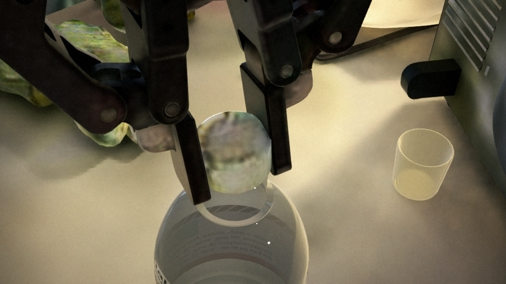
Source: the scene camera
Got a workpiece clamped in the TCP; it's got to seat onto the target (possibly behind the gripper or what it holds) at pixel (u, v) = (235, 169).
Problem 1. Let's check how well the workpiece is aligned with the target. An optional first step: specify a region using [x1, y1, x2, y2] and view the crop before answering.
[160, 120, 290, 250]
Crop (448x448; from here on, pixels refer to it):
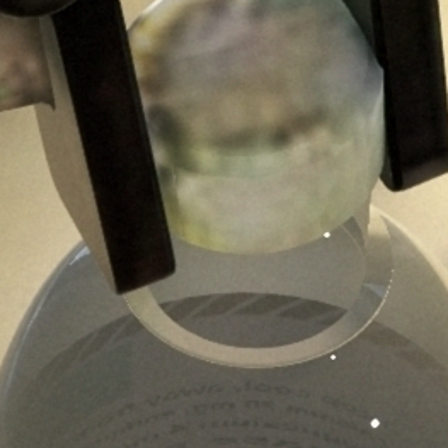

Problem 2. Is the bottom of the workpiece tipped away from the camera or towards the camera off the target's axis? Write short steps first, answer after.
Bottom at [254, 147]
10 mm back along its center line: [248, 86]
If it were straight, that would be at [256, 78]
The difference has a component of 7.8 px towards the camera
At about 6.9 px/mm, that's 7.8 / 6.9 = 1.1 mm
Its top leans asin(1.1 / 10) = 6° that way, so its bottom points away from the camera
Answer: away

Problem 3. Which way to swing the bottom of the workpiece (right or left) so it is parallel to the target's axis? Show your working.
Bottom at [254, 147]
10 mm back along its center line: [248, 86]
If it were straight, that would be at [256, 78]
The difference has a component of 7.8 px left
At about 9.96 px/mm, that's 7.8 / 9.96 = 0.8 mm
Its top leans asin(0.8 / 10) = 5° that way, so its bottom points right
Answer: left

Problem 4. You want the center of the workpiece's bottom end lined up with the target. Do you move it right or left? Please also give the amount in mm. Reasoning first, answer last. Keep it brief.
Bottom at [254, 147], target at [258, 171]
Gap along the axis ≈ 3.8 mm
Pushed straight on, it lands at [253, 172]
Its miss has a component of 4.5 px left
Scale that way ≈ 9.57 px/mm
Offset = 4.5 / 9.57 = 0.5 mm
Answer: right, 0.5 mm

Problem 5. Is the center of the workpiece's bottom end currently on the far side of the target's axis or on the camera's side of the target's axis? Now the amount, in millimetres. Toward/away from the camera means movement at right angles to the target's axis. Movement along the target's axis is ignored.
camera's side, 0.3 mm

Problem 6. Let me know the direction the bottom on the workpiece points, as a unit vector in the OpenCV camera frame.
[0.04, 0.64, 0.77]

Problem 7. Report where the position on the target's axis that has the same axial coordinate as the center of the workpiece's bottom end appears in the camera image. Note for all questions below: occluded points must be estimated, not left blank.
[259, 146]
